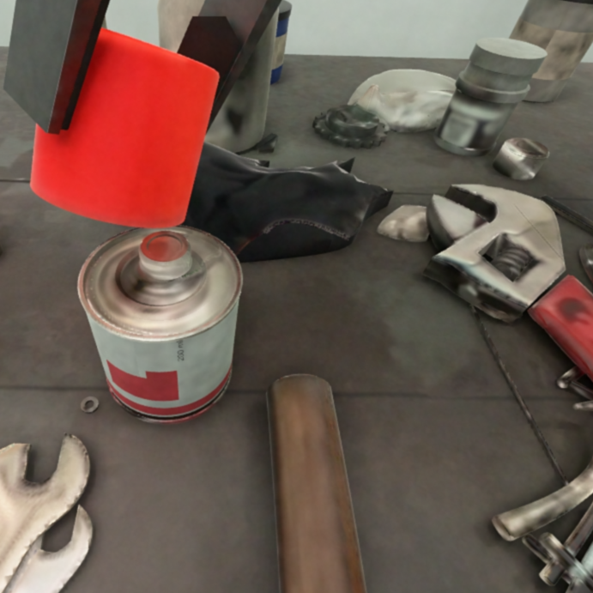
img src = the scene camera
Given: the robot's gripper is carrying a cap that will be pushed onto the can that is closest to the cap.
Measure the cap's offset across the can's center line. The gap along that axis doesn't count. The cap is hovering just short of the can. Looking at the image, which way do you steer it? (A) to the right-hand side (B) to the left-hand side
A
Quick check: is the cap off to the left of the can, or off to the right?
It's off to the left.
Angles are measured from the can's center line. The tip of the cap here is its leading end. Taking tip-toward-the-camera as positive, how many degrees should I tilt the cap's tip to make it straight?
-19 degrees
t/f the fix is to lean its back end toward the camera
true
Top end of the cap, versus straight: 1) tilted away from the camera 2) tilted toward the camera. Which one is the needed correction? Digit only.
2
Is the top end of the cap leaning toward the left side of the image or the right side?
Right side
